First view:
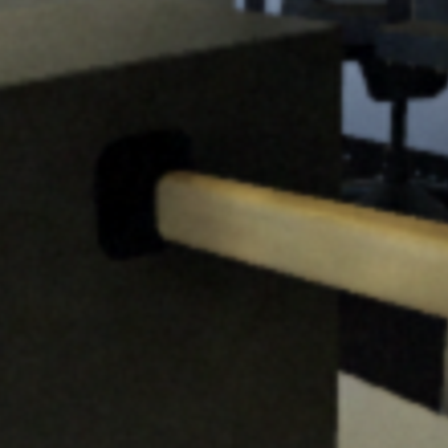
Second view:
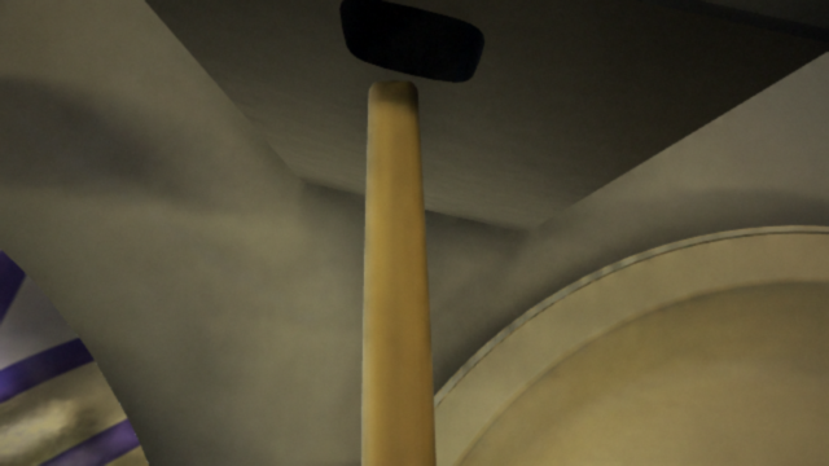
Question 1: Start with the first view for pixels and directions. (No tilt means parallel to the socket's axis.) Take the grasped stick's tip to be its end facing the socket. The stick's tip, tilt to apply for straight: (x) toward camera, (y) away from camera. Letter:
y

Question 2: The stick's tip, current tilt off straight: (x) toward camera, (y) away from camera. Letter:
x

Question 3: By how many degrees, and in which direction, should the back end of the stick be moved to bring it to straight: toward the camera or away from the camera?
12°, toward the camera

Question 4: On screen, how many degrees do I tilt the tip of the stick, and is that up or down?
7°, up

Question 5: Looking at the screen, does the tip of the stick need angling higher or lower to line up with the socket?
Higher

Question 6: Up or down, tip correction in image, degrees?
Up 7°
